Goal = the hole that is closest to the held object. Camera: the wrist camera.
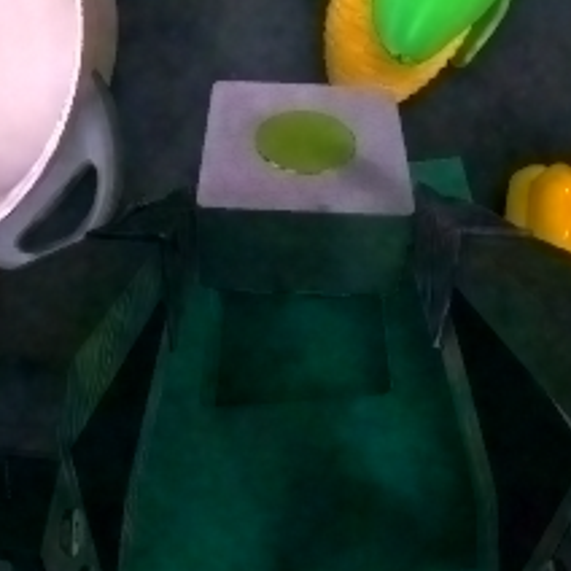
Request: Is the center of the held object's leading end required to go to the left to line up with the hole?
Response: Yes
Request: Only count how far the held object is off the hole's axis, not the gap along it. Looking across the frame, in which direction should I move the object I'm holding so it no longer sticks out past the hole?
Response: To the left.
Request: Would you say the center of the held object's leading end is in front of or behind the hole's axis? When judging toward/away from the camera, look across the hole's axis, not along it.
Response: Behind
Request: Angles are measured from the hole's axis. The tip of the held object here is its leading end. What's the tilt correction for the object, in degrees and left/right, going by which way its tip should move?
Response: 10° right
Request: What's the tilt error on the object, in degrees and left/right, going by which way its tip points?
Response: 10° left
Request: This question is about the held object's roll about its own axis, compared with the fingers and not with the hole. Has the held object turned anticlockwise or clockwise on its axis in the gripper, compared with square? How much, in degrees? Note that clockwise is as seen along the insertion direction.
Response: 1 degree clockwise
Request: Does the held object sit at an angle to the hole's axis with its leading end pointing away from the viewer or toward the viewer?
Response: Away
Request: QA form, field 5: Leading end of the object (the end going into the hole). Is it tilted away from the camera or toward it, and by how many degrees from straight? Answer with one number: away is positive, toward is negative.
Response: 4°
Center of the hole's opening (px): (294, 326)
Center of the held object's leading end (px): (298, 224)
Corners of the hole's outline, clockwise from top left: (212, 269), (378, 253), (392, 393), (198, 407)
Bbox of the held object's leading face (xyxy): [198, 160, 398, 298]
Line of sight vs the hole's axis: 41 degrees
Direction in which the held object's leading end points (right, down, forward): [-0.01, 0.77, 0.64]
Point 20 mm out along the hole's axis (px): (280, 258)
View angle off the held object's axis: 46 degrees
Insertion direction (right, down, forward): [0.18, 0.79, 0.59]
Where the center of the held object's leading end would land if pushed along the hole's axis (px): (309, 287)
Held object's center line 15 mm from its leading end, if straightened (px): (288, 165)
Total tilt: 11 degrees
